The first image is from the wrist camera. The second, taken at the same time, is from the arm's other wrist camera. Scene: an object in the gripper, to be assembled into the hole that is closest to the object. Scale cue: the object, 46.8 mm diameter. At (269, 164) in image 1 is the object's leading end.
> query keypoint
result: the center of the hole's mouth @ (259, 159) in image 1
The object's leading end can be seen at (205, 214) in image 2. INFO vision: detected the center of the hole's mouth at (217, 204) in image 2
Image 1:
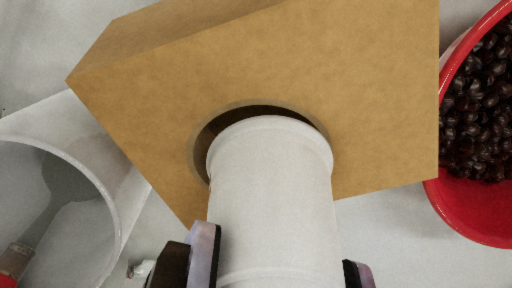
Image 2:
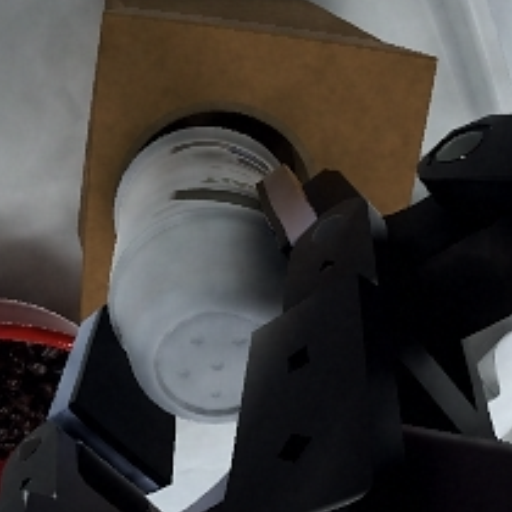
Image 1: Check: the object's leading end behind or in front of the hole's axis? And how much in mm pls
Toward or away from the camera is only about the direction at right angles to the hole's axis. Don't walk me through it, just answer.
behind, 2.0 mm
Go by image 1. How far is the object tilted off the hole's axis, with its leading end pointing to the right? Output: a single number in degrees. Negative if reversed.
1
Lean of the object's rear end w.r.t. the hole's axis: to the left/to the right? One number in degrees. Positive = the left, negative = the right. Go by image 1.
1
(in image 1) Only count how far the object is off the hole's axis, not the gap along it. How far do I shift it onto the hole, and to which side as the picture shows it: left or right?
3.6 mm to the left
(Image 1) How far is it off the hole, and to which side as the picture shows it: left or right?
3.6 mm to the right
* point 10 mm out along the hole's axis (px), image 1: (260, 179)
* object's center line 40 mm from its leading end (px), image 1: (271, 262)
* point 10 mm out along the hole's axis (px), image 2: (219, 218)
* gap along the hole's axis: 0.7 mm
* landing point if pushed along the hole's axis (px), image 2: (205, 214)
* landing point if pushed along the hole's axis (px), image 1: (269, 163)
